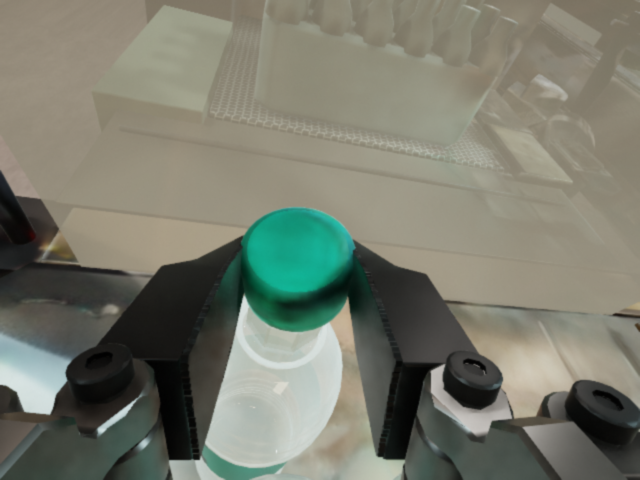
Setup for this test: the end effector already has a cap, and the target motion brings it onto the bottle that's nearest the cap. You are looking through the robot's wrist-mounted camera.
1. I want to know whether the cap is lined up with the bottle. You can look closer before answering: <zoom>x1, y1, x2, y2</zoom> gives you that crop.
<zoom>220, 220, 390, 390</zoom>
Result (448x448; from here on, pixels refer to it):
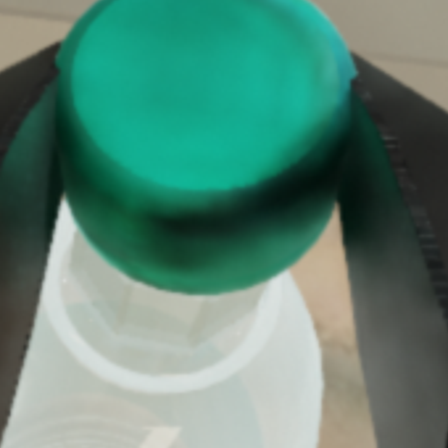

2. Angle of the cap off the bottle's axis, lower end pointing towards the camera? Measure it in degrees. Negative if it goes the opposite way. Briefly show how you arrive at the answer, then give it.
Lower end at [203, 164]
10 mm back along its center line: [205, 115]
If it were straight, that would be at [221, 110]
The difference has a component of 9.5 px towards the camera
At about 7.46 px/mm, that's 9.5 / 7.46 = 1.3 mm
Its top leans asin(1.3 / 10) = 7° that way, so its lower end points away from the camera
Answer: -7

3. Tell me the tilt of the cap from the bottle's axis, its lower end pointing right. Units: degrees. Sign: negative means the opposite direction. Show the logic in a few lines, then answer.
Lower end at [203, 164]
10 mm back along its center line: [205, 115]
If it were straight, that would be at [221, 110]
The difference has a component of 14.0 px left
At about 9.66 px/mm, that's 14.0 / 9.66 = 1.4 mm
Its top leans asin(1.4 / 10) = 8° that way, so its lower end points right
Answer: +8

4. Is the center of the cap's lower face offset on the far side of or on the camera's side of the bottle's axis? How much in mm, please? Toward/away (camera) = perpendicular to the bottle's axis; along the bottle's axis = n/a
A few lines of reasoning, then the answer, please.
Lower end at [203, 164], bottle at [187, 203]
Gap along the axis ≈ 7.9 mm
Pushed straight on, it lands at [190, 202]
Its miss has a component of 2.0 px away from the camera
Scale that way ≈ 7.15 px/mm
Offset = 2.0 / 7.15 = 0.3 mm
Answer: Far side, 0.3 mm

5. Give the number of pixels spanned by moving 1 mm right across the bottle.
8.5
